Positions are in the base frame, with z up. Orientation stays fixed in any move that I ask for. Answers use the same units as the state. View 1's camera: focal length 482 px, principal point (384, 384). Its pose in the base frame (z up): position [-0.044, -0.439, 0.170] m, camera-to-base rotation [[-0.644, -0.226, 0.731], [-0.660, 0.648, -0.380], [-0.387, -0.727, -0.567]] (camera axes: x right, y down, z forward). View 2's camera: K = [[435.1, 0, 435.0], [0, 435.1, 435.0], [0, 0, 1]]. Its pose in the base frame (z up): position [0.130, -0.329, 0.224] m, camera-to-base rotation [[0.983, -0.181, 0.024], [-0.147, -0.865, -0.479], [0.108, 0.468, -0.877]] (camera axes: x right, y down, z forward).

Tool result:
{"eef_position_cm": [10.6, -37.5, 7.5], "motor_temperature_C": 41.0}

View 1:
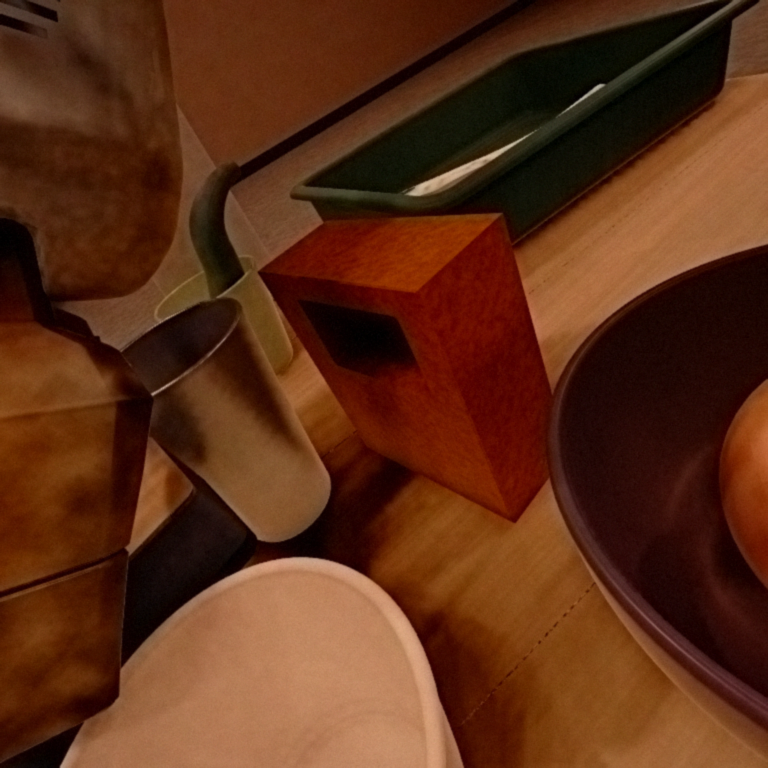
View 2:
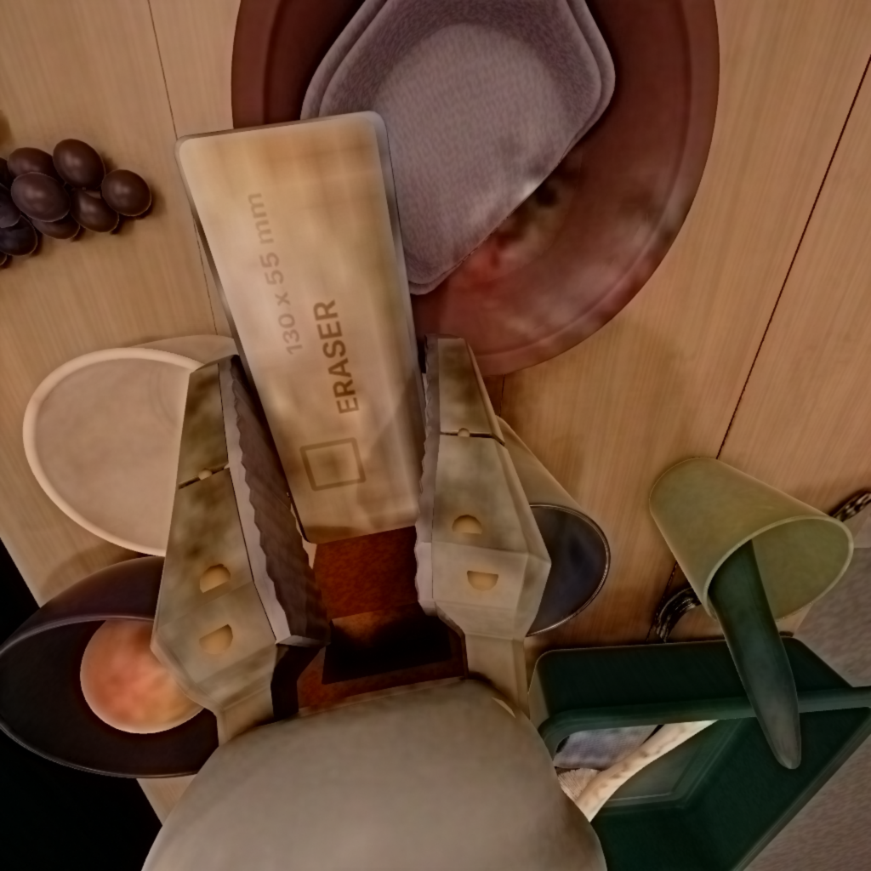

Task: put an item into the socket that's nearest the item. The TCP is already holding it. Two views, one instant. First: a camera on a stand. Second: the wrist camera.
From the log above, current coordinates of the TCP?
[10.6, -37.5, 7.5]

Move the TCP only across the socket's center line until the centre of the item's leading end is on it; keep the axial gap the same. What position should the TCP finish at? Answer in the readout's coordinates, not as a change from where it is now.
[9.5, -37.5, 8.0]
